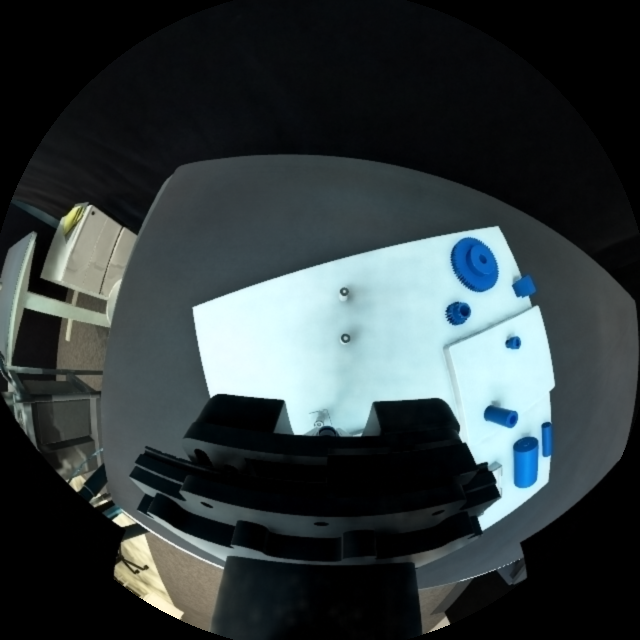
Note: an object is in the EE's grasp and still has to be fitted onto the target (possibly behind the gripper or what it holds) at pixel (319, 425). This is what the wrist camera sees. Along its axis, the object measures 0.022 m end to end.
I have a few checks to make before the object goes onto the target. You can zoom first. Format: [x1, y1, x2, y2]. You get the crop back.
[270, 390, 370, 490]
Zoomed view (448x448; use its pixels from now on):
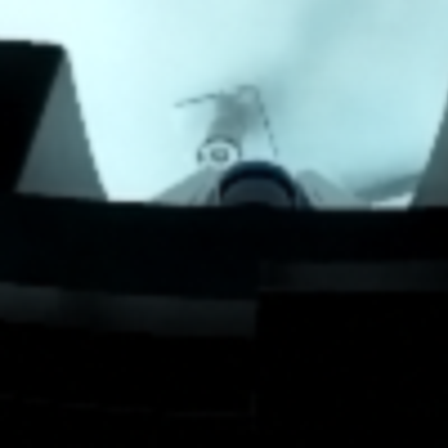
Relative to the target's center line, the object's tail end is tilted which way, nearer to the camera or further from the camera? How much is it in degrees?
Can't tell exactly from this view: somewhere between 19 deg nearer and 27 deg further. I'd look again from closer, or from another side.
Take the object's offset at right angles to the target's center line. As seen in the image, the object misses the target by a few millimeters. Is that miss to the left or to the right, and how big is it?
To the right, 7.3 mm
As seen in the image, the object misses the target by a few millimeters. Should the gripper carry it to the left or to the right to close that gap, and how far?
To the left, 7.3 mm
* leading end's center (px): [256, 196]
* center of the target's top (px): [219, 158]
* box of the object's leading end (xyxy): [212, 158, 300, 233]
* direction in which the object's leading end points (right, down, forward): [0.06, 0.02, 1.00]
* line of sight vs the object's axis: 27 deg
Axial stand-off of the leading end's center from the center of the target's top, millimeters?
Unclear at this size: roughly 7 to 28 mm. A closer look would help.
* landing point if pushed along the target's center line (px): [259, 161]
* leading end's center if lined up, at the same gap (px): [212, 193]
